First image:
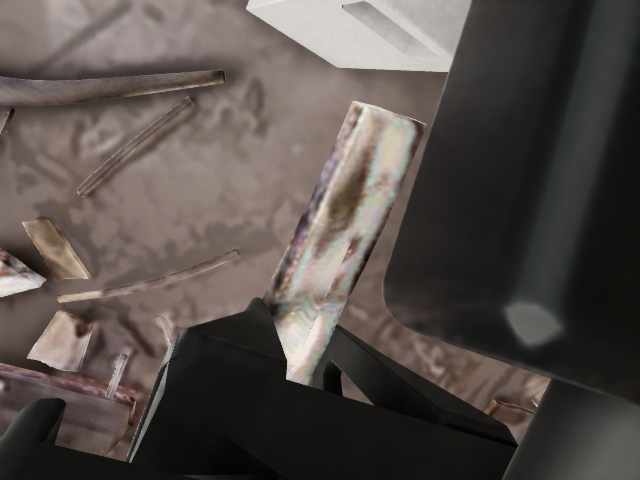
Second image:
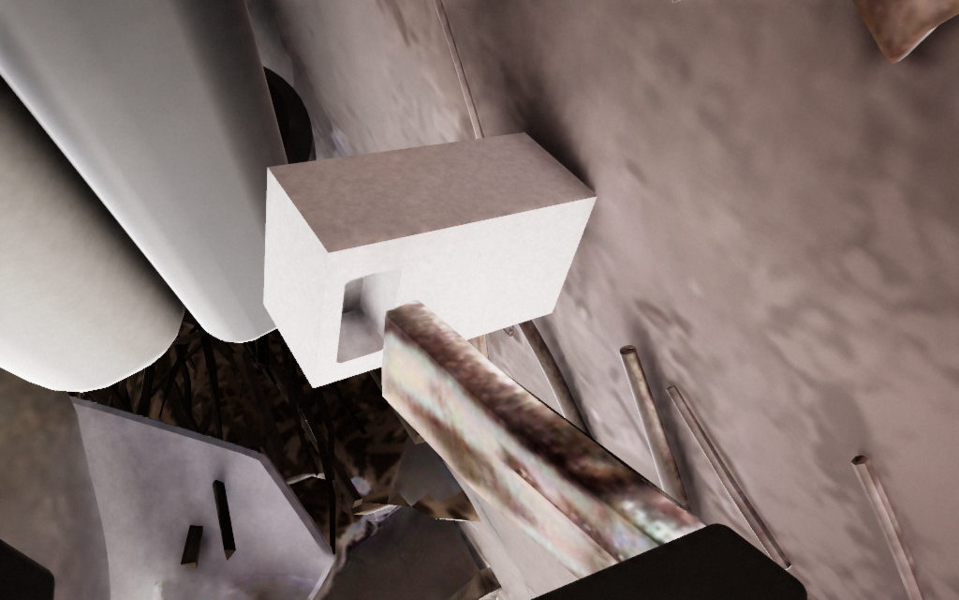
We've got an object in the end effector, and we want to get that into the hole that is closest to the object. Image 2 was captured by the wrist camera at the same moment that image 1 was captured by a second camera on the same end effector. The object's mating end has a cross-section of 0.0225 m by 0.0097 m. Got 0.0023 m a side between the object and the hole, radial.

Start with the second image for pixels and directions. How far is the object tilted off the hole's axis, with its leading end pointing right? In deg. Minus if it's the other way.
-11

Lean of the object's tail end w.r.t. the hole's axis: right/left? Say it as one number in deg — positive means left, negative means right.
-11

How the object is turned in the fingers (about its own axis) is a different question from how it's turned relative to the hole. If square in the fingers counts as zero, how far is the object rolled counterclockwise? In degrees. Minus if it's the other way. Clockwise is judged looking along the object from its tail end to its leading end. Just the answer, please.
-21

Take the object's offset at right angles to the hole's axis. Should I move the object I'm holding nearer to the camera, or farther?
I should move it farther.

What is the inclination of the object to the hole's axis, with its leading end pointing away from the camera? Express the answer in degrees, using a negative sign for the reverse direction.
2

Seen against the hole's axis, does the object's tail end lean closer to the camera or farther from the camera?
closer

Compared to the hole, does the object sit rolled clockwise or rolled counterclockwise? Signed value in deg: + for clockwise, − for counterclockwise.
1

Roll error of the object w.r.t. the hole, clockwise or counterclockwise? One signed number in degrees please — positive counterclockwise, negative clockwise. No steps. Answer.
-1

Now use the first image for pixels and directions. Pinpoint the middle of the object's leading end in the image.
[392, 110]

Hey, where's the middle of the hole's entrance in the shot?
[389, 31]

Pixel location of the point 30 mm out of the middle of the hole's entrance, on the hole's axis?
[342, 135]

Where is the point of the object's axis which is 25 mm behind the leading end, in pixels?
[356, 191]

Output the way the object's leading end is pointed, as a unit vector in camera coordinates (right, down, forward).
[0.37, -0.87, -0.31]

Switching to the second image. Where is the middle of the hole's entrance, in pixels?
[368, 317]

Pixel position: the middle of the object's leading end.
[396, 344]

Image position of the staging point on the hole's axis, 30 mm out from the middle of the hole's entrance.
[433, 409]

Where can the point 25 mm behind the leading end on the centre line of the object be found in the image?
[476, 414]

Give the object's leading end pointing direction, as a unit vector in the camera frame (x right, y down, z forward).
[-0.68, -0.50, 0.54]

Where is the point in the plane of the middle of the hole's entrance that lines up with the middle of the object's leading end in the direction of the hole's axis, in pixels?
[358, 291]

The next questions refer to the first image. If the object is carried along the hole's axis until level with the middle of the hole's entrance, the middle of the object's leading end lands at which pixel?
[421, 49]

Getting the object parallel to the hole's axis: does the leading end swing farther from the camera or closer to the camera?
farther
